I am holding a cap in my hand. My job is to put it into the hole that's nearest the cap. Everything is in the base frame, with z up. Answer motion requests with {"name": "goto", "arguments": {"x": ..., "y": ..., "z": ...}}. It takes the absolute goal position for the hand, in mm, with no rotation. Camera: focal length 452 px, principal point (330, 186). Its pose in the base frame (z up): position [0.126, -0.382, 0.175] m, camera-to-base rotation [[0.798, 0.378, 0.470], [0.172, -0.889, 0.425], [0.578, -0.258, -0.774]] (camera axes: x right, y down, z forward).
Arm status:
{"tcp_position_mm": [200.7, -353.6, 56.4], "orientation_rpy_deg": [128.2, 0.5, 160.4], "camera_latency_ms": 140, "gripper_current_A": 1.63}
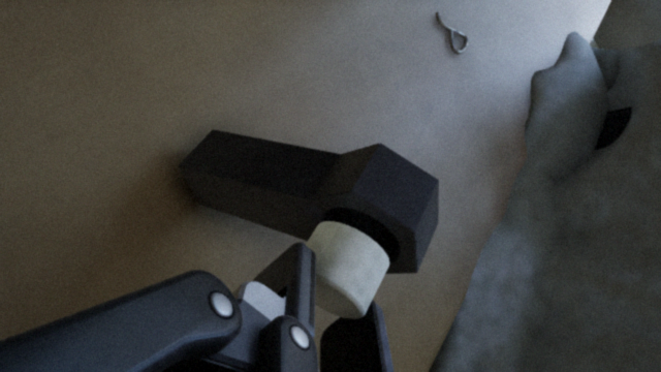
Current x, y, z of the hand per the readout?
[200.7, -353.6, 56.4]
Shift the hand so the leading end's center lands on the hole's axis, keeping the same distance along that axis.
{"name": "goto", "arguments": {"x": 205.0, "y": -355.3, "z": 49.0}}
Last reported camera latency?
140 ms
